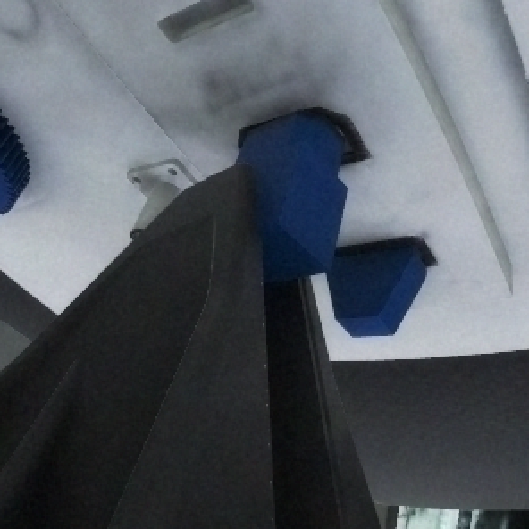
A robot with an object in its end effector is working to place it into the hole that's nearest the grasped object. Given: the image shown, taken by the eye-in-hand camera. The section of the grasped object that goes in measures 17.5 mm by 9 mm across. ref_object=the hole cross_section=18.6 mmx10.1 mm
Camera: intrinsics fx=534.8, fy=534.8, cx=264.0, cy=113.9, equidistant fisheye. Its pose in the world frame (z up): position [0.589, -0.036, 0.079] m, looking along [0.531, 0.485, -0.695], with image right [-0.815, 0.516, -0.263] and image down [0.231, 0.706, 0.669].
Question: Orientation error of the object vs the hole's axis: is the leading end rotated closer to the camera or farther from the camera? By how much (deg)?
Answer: 0°

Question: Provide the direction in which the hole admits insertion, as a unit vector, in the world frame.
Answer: [0.00, 0.00, -1.00]

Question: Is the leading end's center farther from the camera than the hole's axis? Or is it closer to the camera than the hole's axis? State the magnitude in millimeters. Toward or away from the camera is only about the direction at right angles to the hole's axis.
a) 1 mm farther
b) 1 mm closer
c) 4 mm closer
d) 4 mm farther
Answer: c

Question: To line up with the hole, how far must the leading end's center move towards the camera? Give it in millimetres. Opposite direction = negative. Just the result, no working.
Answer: -4

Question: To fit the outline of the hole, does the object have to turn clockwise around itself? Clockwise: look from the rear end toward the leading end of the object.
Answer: Yes

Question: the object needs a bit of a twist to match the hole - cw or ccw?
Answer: cw

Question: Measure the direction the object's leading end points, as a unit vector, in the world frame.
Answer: [0.00, 0.00, -1.00]

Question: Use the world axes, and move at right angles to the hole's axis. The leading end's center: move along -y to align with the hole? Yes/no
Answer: No

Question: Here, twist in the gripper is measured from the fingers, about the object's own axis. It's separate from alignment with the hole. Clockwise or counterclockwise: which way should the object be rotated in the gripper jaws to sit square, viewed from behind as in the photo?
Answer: Clockwise

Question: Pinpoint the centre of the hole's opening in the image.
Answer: (296, 144)

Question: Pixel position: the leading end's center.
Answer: (289, 138)

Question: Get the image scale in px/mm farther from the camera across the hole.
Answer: 3.8

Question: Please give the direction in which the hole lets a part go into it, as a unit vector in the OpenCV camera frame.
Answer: [0.26, -0.67, 0.70]

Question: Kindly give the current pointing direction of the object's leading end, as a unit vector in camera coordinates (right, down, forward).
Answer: [0.26, -0.67, 0.70]

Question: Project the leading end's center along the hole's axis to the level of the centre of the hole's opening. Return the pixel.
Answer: (292, 128)
